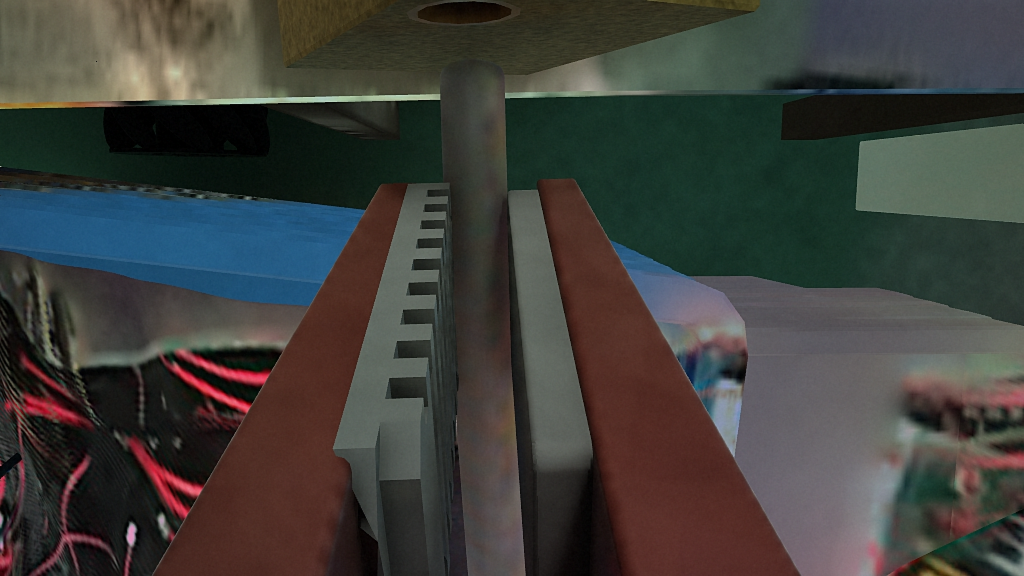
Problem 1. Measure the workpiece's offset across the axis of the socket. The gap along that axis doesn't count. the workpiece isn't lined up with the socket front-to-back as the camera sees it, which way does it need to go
forward, toward the camera

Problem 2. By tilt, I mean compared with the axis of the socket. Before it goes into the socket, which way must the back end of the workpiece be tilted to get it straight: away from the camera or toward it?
The back end must be tilted 5° toward the camera.
